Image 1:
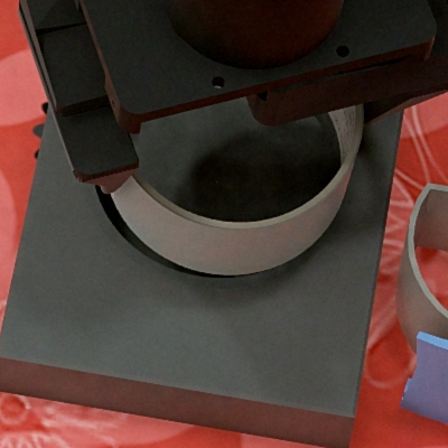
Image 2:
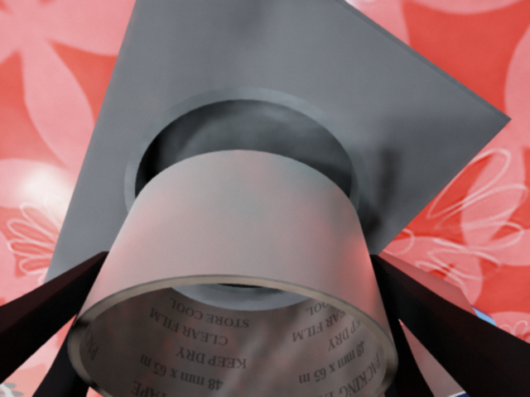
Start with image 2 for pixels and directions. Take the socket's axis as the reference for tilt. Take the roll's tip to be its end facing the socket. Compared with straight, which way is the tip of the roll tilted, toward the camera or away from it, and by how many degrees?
Toward the camera, 7°

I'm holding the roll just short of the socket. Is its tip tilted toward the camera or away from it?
Toward the camera.

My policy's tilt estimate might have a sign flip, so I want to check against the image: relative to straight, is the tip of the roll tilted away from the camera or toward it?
The tip is tilted toward the camera.

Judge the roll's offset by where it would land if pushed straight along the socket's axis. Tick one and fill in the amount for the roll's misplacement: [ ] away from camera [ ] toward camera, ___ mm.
Away from camera, 6.5 mm
